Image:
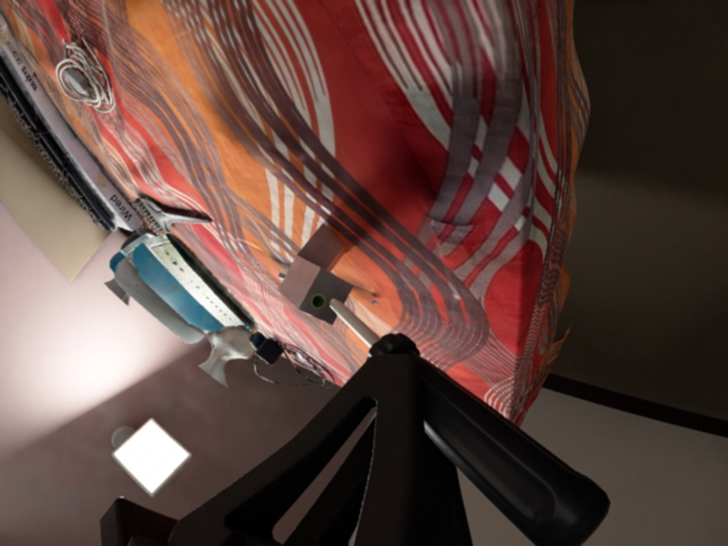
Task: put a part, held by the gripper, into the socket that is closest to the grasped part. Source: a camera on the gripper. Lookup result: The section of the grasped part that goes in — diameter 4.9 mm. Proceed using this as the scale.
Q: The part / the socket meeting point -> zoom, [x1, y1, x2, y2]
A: [280, 240, 380, 340]
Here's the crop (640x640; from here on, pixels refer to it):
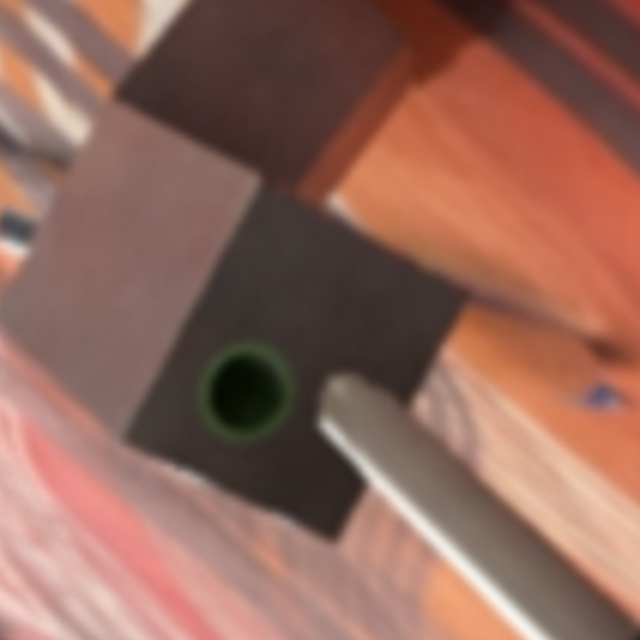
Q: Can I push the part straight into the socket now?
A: Not yet. Tilt the part's back end 8.3 deg up in the image, pivoting on its leading end. Move the part 2 mm left and 4 mm down in the image. Then slide it straight in.
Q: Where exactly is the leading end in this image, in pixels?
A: (332, 385)
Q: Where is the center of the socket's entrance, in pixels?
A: (247, 392)
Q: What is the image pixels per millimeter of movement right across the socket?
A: 13.3
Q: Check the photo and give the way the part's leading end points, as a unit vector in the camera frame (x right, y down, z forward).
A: [-0.47, -0.32, 0.82]
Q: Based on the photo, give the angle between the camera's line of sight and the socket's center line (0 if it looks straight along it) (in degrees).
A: 25.0 deg
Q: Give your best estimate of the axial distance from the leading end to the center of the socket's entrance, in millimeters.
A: 12 mm
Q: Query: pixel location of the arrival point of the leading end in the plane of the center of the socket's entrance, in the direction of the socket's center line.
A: (267, 340)
